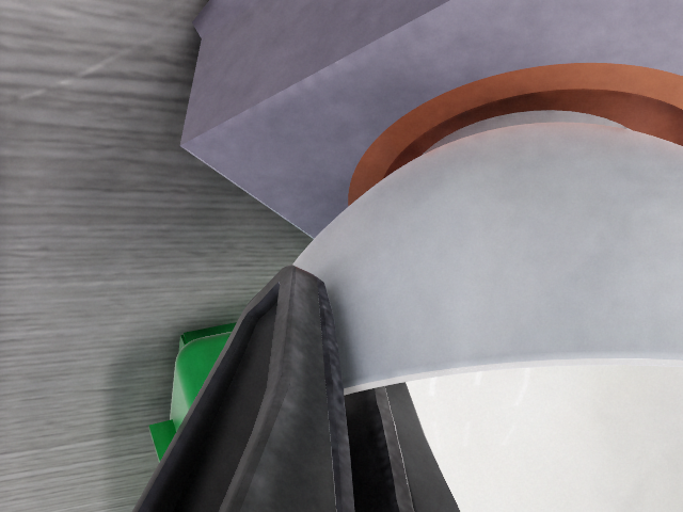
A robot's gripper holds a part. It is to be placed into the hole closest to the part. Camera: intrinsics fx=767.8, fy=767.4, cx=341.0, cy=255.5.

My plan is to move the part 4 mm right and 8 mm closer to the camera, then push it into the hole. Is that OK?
Not yet. That move goes the wrong way. Shift the part 4 mm right and 8 mm farther from the camera. Then guide it straight in.
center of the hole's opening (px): (545, 207)
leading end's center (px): (527, 190)
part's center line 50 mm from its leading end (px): (544, 403)
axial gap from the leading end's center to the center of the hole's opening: 0 mm
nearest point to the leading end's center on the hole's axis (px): (545, 207)
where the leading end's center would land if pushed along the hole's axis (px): (527, 189)
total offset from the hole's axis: 8 mm
